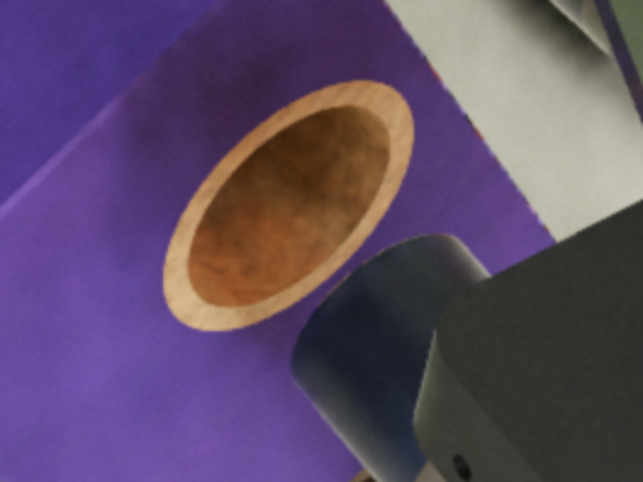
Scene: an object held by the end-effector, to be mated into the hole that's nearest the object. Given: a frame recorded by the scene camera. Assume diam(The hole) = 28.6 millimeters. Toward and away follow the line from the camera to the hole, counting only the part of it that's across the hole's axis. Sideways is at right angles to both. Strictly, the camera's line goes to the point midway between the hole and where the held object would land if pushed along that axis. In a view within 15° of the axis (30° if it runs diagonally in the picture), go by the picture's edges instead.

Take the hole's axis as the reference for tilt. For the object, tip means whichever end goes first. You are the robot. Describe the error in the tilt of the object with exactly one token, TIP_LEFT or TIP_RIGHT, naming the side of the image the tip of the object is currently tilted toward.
TIP_RIGHT
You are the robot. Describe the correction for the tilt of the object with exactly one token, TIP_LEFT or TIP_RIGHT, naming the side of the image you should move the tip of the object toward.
TIP_LEFT
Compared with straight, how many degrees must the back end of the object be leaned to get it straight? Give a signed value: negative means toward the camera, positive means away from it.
-3°
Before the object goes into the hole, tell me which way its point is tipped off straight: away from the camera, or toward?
Toward
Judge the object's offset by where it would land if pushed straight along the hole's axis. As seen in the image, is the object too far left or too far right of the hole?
Too far left
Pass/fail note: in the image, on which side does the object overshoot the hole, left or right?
Left
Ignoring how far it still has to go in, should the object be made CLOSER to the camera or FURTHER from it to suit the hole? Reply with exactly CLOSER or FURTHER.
FURTHER
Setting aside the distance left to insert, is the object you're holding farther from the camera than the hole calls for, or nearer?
Nearer
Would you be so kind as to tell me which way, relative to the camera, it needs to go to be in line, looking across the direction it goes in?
Away from the camera
